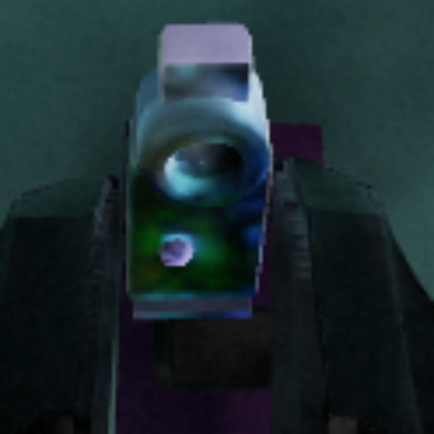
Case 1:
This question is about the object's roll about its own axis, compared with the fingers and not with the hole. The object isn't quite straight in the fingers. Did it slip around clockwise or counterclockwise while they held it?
It slipped around counterclockwise, 5 degrees.

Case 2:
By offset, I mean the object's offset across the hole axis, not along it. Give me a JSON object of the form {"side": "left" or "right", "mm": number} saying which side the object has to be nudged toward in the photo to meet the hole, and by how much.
{"side": "right", "mm": 5}

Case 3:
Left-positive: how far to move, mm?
-5 mm

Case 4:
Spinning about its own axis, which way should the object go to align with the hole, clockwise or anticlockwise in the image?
It should go clockwise.
